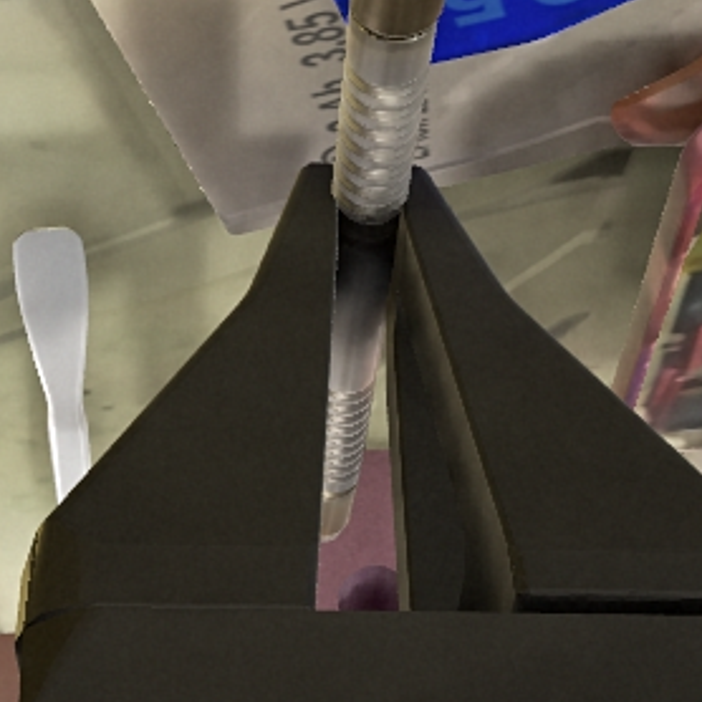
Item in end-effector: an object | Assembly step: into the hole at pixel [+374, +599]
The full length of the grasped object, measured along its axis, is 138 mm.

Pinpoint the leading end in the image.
(323, 525)
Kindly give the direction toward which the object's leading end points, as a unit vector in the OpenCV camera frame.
[-0.08, 0.44, 0.90]
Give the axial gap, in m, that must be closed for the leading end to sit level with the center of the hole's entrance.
0.0184 m
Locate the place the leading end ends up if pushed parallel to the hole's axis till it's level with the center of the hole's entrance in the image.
(318, 568)
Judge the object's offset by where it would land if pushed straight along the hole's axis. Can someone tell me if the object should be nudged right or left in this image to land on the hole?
It should be nudged right.
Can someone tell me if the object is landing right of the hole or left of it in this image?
It's landing left of it.
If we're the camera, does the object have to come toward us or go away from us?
toward us
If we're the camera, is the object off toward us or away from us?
away from us
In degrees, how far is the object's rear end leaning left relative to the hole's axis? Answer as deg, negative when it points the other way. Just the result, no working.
-0.7
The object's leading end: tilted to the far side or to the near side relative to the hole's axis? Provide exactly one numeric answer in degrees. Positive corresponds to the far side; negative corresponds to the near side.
0.3
